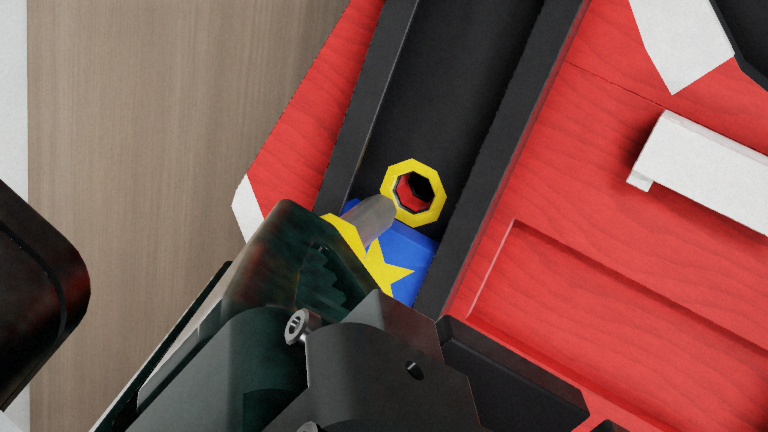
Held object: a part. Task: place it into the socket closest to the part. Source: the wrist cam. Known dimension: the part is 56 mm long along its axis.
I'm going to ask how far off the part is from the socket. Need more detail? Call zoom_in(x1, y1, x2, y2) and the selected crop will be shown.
zoom_in(310, 130, 470, 290)
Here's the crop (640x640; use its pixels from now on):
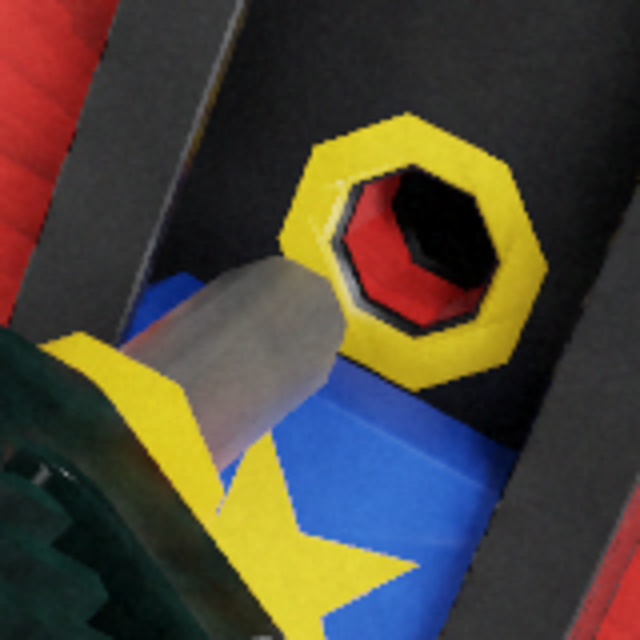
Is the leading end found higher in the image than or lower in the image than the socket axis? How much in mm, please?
1.8 mm lower
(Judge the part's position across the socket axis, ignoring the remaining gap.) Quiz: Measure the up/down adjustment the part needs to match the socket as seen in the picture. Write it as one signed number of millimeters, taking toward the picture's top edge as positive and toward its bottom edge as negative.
+1.8 mm
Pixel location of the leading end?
(293, 313)
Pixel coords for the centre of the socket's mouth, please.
(411, 253)
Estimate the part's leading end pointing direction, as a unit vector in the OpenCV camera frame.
[0.39, -0.31, 0.86]
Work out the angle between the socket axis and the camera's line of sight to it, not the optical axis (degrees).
28
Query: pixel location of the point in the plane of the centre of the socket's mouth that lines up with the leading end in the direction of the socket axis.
(351, 271)
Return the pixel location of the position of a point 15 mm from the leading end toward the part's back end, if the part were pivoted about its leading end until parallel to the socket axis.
(194, 384)
